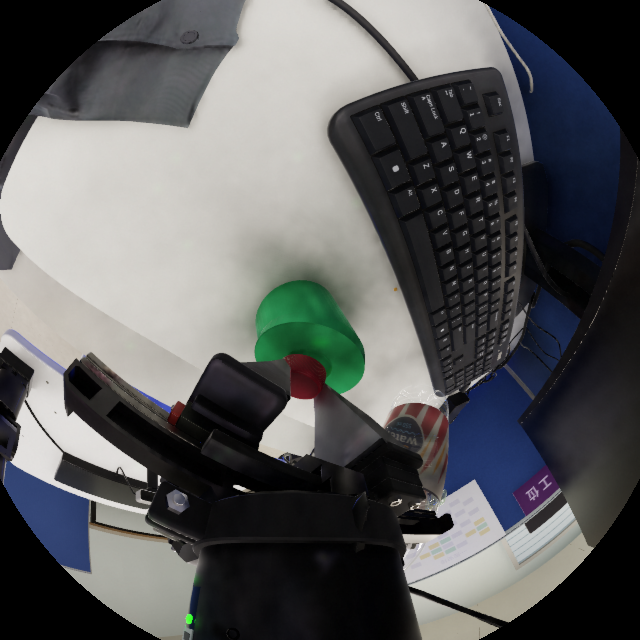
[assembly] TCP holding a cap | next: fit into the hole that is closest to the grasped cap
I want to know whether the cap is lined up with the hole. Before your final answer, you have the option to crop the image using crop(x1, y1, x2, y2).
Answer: crop(250, 320, 350, 420)
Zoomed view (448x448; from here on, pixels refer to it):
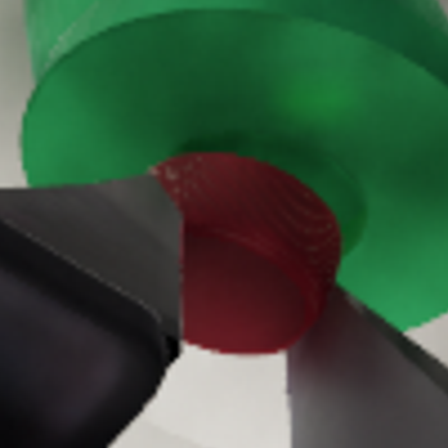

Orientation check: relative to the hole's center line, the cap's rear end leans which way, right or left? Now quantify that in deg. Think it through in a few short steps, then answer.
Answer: Leading end at (235, 230)
10 mm back along its center line: (218, 284)
If it were straight, that would be at (222, 285)
The difference has a component of 4.2 px left
At about 7.38 px/mm, that's 4.2 / 7.38 = 0.6 mm
Its rear end leans asin(0.6 / 10) = 3° that way, so its leading end points right
Answer: left, 3 degrees

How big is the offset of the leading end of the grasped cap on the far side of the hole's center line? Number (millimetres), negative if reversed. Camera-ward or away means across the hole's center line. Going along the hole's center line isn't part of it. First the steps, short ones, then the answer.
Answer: Leading end at (235, 230), hole at (259, 207)
Gap along the axis ≈ 12.6 mm
Pushed straight in, it lands at (251, 165)
Its miss has a component of 38.7 px toward the camera
Scale that way ≈ 4.24 px/mm
Offset = 38.7 / 4.24 = 9.1 mm
Answer: -9.1

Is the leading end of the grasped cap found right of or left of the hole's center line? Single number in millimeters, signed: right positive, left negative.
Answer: -2.6

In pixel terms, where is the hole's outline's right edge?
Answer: (364, 231)

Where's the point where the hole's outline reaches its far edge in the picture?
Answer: (244, 268)

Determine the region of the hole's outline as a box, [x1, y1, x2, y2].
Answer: [154, 131, 367, 273]

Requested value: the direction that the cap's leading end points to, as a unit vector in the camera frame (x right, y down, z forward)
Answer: [0.19, -0.59, 0.78]

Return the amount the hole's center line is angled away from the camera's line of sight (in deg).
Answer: 51 degrees
